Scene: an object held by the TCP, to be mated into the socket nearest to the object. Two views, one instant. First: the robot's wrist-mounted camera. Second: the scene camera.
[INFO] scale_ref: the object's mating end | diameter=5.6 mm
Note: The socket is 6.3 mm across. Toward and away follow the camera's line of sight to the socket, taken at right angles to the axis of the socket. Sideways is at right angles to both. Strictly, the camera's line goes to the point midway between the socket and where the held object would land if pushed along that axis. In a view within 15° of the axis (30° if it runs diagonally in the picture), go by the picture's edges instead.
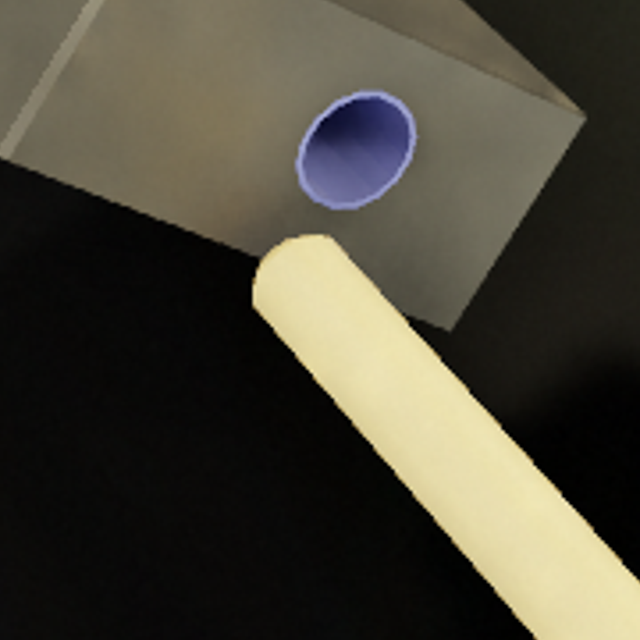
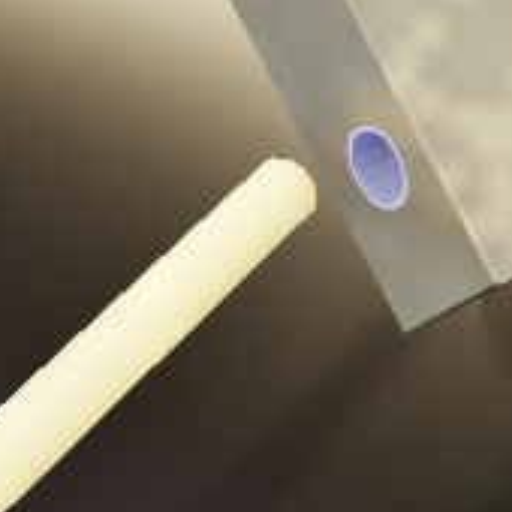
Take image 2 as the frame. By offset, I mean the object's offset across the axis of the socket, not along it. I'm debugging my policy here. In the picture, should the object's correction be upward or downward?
Downward

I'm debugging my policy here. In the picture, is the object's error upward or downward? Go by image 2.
Upward

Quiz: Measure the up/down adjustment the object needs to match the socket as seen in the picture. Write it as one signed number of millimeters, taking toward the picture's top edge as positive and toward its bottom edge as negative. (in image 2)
-2 mm

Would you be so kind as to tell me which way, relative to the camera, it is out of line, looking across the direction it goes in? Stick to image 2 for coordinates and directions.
Away from the camera

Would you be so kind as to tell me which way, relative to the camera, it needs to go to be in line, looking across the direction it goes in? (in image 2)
Toward the camera

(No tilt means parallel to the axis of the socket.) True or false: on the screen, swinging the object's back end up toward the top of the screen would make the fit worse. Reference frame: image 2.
False

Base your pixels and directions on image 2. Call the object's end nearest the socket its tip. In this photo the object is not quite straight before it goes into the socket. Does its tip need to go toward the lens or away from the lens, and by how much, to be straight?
Away from the lens, 7°
